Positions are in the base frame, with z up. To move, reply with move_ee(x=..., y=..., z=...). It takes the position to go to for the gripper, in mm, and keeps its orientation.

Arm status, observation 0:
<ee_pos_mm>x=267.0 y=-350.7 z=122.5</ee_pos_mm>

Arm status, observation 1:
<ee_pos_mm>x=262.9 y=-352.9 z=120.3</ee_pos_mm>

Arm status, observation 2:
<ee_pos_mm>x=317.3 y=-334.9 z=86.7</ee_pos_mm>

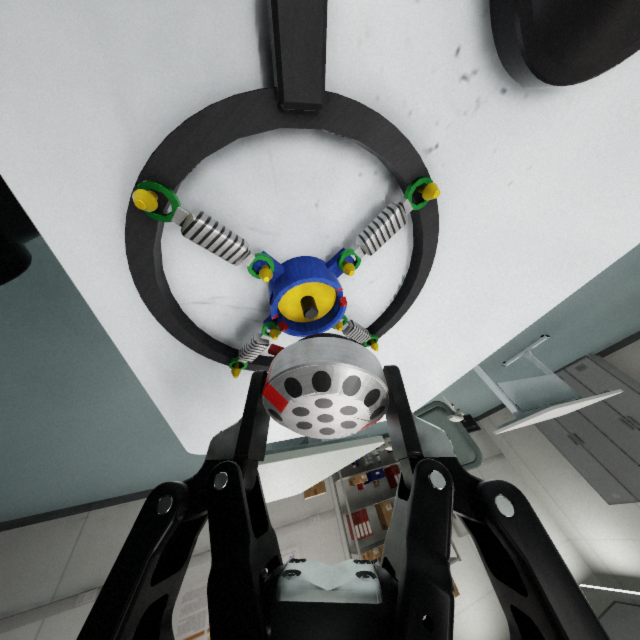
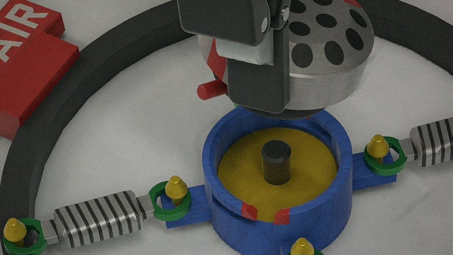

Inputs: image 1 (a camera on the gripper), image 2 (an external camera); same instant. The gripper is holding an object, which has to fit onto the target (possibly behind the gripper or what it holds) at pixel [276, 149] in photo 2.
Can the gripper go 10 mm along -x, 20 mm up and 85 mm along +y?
move_ee(x=307.3, y=-249.9, z=106.7)

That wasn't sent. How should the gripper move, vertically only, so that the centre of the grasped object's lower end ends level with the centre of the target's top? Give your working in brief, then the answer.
Now at x=317.3 y=-334.9 z=86.7
Move by x=0.0 y=0.0 z=-43.8
x: 317.3 + 0.0 = 317.3
y: -334.9 + 0.0 = -334.9
z: 86.7 - 43.8 = 42.9
Answer: move_ee(x=317.3, y=-334.9, z=42.9)
